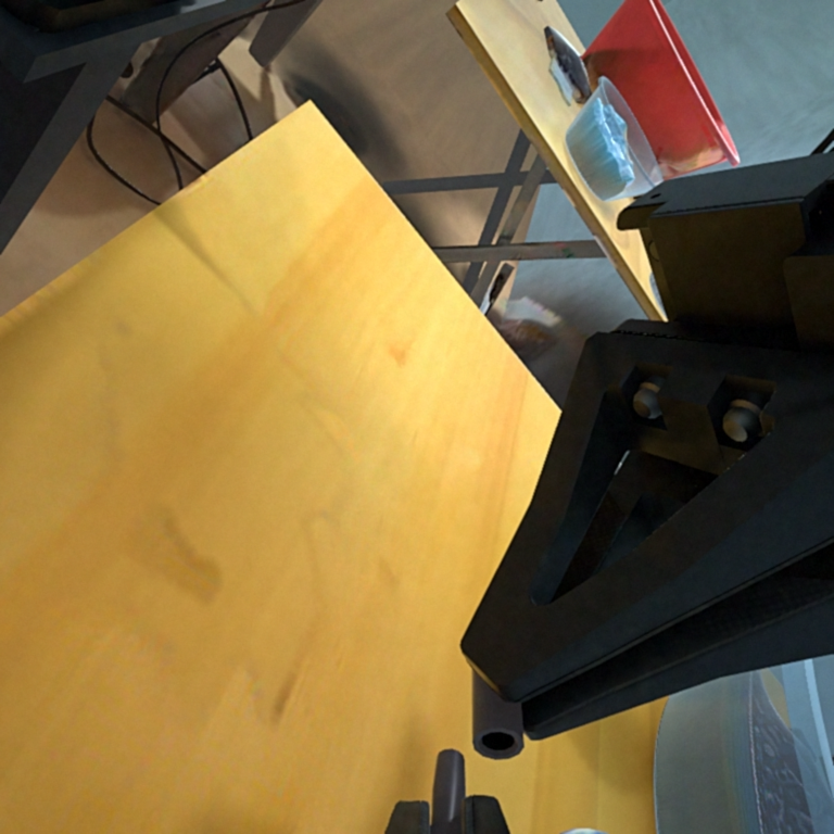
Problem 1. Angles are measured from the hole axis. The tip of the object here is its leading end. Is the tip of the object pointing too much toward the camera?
No

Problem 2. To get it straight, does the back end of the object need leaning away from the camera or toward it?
Away from the camera

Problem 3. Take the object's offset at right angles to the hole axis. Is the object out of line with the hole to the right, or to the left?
left

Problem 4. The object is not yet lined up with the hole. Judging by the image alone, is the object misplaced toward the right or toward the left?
Toward the left
